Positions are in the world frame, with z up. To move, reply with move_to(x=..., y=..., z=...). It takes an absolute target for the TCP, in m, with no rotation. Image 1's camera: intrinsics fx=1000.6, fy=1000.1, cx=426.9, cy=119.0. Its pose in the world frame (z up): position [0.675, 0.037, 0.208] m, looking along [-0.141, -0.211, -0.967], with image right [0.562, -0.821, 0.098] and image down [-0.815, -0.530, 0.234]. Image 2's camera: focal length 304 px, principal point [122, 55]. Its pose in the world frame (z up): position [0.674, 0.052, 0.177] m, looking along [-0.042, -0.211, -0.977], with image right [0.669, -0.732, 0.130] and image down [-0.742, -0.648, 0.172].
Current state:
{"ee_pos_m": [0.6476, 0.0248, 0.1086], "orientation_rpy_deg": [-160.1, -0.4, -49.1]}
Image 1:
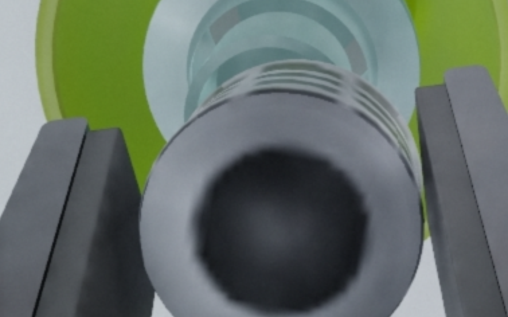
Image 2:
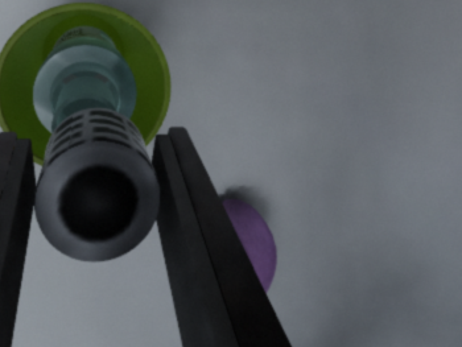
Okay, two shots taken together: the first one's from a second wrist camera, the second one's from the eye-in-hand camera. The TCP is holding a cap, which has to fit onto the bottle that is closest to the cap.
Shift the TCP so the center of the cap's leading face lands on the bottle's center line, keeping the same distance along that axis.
move_to(x=0.6502, y=0.0306, z=0.1086)

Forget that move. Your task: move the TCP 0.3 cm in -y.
move_to(x=0.6476, y=0.0218, z=0.1086)
